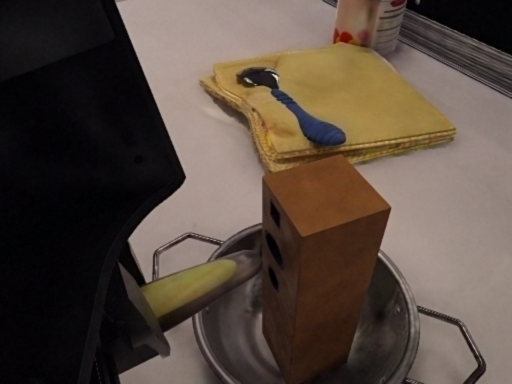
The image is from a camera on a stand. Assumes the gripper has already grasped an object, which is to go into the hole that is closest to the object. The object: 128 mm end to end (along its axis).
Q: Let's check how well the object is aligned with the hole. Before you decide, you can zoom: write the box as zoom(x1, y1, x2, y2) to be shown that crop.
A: zoom(130, 170, 310, 350)
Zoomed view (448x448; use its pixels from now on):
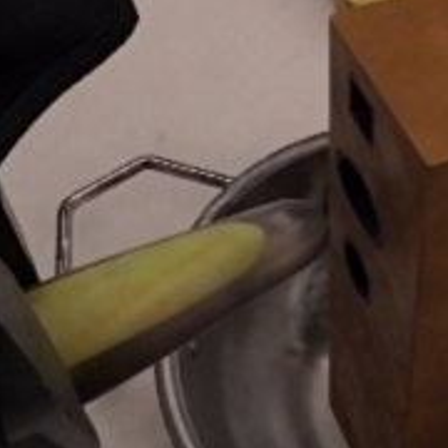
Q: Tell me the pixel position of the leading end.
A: (327, 217)
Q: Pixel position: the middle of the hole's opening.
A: (358, 196)
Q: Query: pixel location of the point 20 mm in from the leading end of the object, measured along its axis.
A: (195, 275)
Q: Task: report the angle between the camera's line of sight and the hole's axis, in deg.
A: 74
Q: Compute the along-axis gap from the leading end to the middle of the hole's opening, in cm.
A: 0.49
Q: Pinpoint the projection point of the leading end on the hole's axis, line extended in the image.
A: (327, 207)
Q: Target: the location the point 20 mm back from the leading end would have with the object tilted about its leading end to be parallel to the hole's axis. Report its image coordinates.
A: (192, 263)
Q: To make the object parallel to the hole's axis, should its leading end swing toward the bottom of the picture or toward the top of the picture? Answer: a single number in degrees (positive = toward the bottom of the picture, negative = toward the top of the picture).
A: 5
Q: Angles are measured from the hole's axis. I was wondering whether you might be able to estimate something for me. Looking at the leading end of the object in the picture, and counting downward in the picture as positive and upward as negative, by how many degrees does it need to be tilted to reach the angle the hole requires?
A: +5°
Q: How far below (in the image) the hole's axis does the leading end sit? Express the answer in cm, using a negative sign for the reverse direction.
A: 0.13
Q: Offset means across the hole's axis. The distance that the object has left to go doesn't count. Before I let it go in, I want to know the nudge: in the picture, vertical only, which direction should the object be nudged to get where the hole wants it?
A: Up
